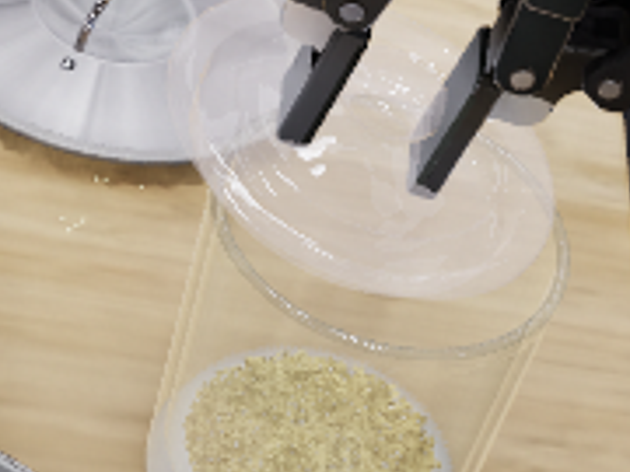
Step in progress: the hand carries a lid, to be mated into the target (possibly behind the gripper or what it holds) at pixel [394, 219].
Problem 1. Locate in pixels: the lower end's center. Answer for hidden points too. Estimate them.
(347, 173)
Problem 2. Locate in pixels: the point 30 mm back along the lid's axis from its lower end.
(400, 82)
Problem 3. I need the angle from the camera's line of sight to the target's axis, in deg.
48°
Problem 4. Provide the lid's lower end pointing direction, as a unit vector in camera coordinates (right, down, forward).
[-0.49, 0.63, 0.60]
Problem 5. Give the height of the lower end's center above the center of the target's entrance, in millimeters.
17.8 mm
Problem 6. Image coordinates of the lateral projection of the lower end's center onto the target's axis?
(413, 166)
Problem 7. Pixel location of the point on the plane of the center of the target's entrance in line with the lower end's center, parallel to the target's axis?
(329, 228)
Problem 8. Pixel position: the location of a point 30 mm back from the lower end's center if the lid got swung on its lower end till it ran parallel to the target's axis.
(379, 77)
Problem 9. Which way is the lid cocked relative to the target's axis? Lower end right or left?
left
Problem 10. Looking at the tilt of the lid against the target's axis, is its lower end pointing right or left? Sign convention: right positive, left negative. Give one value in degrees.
-9
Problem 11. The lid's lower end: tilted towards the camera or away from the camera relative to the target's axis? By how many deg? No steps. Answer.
towards, 2°
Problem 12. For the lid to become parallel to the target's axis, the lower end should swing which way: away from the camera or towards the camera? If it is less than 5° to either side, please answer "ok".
ok
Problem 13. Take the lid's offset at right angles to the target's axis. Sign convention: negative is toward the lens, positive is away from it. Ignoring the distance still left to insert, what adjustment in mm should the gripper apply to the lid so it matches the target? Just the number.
10.0
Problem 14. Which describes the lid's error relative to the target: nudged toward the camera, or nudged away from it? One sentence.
It's nudged toward the camera.
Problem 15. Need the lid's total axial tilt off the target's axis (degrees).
9°
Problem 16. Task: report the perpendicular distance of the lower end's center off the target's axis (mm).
17.0 mm
